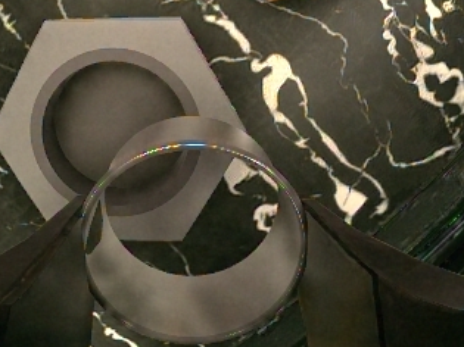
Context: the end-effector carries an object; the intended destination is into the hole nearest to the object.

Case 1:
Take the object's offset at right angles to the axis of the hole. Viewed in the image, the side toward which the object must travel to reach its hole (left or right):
Left

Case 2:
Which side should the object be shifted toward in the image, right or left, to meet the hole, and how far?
Left, 32 mm

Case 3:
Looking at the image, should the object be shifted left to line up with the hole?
Yes

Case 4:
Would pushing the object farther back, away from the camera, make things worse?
Yes
